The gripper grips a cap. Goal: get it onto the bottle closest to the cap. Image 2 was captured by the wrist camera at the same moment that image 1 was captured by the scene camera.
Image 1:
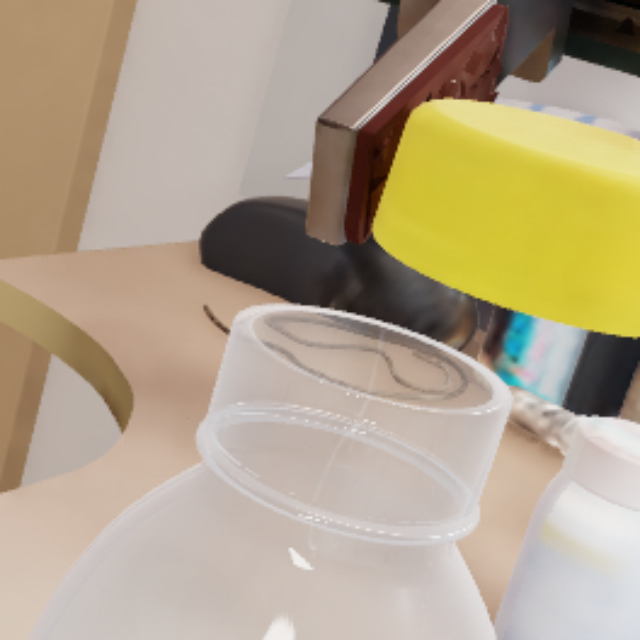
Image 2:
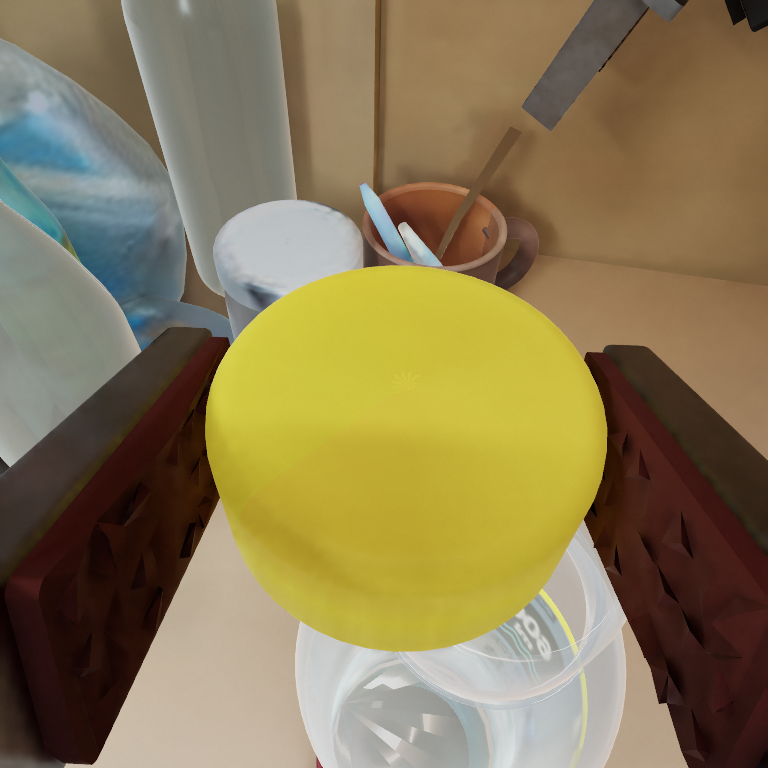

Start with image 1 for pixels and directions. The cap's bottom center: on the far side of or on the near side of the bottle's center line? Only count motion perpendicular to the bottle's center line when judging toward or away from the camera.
Near side
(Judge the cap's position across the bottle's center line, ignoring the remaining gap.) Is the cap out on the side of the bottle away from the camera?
No
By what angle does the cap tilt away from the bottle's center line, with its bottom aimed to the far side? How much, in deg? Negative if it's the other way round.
1
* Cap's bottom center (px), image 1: (533, 275)
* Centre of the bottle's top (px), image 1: (371, 356)
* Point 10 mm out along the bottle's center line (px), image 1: (393, 285)
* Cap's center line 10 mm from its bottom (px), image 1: (559, 198)
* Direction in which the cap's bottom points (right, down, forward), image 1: [-0.21, 0.92, 0.32]
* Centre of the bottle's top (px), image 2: (506, 536)
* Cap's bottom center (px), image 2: (399, 475)
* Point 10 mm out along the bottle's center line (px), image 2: (520, 504)
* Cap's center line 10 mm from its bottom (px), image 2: (403, 427)
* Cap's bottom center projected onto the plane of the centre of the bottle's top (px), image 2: (394, 535)
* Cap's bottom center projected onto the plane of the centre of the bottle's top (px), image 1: (489, 402)
